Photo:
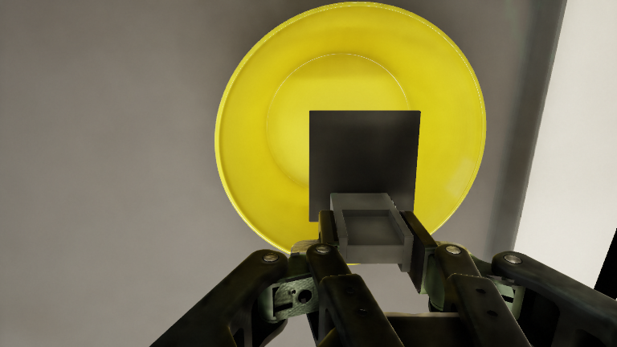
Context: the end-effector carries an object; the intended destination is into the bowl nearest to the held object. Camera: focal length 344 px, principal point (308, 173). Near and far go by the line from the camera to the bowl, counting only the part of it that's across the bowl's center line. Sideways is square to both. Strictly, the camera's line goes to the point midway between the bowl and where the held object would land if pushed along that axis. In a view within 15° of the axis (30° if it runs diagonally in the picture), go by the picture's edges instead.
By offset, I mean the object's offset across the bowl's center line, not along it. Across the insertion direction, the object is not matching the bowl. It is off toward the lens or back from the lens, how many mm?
Toward the lens, 4.4 mm.

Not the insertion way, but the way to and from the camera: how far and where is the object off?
4.4 mm too close to the camera

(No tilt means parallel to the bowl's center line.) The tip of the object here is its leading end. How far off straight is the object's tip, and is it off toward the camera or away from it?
4°, away from the camera

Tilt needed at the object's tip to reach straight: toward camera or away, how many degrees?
Toward, 4°

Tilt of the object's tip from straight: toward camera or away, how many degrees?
Away, 4°
